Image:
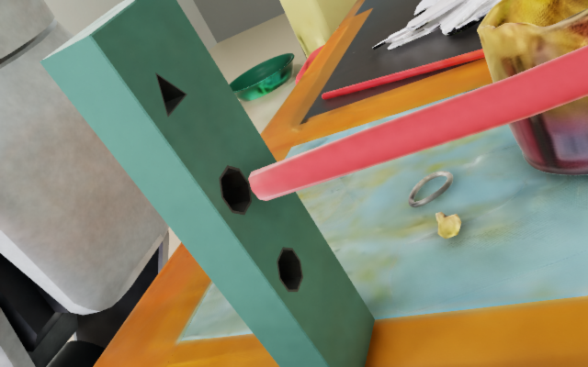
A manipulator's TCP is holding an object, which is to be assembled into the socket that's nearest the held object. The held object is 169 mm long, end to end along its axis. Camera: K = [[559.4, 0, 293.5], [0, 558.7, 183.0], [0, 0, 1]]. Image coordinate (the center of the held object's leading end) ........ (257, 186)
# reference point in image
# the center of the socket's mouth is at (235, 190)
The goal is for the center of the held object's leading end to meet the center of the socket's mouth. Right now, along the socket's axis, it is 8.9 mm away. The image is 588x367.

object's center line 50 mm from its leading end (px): (410, 126)
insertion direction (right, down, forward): [-0.84, 0.22, 0.50]
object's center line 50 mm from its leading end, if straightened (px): (418, 143)
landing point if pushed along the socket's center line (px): (234, 193)

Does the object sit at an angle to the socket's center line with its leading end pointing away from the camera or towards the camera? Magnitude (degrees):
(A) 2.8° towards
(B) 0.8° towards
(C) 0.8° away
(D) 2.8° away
D

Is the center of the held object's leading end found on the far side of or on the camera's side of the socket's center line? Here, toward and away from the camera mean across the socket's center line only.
camera's side

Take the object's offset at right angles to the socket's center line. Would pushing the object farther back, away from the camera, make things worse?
No

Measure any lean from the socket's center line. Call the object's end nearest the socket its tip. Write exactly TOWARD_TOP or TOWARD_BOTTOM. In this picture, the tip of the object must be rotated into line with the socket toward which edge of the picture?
TOWARD_TOP

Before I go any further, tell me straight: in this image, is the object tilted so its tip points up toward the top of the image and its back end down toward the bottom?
No
